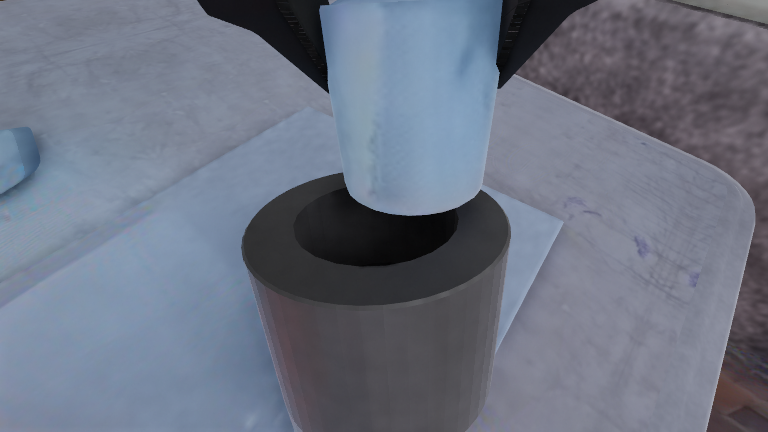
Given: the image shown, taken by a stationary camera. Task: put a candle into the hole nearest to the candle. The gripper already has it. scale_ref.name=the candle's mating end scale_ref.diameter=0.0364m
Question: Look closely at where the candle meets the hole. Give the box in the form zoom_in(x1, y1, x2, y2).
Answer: zoom_in(220, 0, 580, 360)
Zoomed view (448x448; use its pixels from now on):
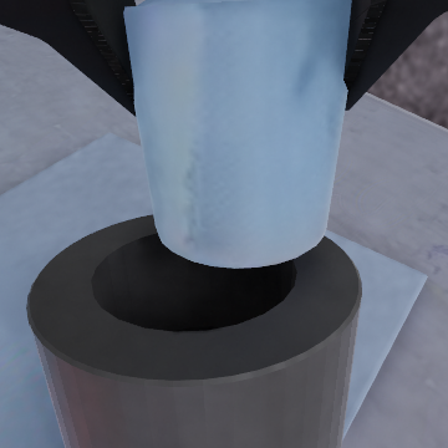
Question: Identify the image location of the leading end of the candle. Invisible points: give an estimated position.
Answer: [240, 230]
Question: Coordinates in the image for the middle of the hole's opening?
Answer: [193, 269]
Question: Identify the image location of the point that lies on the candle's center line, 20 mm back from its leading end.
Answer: [239, 130]
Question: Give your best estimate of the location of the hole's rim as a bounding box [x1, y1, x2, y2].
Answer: [90, 227, 297, 331]
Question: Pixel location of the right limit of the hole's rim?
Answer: [295, 265]
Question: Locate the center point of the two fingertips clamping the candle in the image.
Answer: [241, 104]
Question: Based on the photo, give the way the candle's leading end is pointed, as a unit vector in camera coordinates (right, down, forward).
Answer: [0.05, 0.87, 0.49]
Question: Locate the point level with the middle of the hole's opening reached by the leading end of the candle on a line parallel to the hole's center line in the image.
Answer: [240, 247]
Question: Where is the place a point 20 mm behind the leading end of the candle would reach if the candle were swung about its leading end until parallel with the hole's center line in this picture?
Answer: [239, 130]
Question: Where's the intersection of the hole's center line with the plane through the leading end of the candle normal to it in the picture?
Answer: [192, 252]
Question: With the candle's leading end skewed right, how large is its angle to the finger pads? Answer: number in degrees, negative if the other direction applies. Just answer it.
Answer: 0
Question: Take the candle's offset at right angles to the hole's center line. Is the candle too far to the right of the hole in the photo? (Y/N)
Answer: Y
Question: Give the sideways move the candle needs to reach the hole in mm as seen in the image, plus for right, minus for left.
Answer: -9.5 mm
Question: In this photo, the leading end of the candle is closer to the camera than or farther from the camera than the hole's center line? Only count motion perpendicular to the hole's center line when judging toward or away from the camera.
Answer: farther
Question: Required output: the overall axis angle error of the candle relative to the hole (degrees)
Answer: 0
